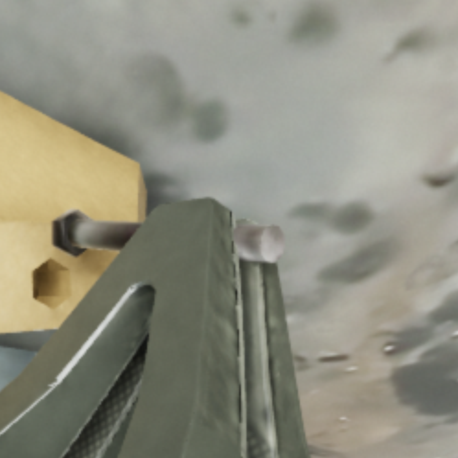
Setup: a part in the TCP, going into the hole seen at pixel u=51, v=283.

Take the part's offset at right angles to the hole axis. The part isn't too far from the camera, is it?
Yes, it is.

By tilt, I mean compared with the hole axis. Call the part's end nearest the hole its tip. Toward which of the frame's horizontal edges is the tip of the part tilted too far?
Toward the top edge

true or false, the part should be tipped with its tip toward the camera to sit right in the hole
true

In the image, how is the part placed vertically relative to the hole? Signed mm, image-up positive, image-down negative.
+10.0 mm

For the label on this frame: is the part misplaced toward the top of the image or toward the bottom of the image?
Top
